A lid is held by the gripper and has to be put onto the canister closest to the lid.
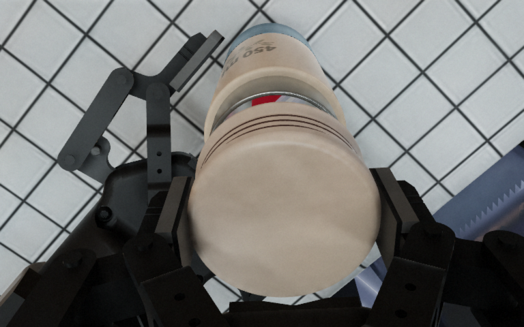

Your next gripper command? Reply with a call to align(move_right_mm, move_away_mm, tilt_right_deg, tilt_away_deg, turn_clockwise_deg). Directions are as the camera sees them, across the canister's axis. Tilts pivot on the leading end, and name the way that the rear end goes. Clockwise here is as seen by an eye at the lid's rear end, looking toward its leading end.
align(-0.7, -4.5, -1, -3, 0)
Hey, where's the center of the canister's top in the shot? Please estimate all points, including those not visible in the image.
[276, 159]
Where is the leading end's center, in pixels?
[280, 181]
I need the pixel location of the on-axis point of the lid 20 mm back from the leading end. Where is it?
[283, 208]
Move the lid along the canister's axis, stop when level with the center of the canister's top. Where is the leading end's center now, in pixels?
[279, 169]
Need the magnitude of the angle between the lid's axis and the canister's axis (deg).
3.4
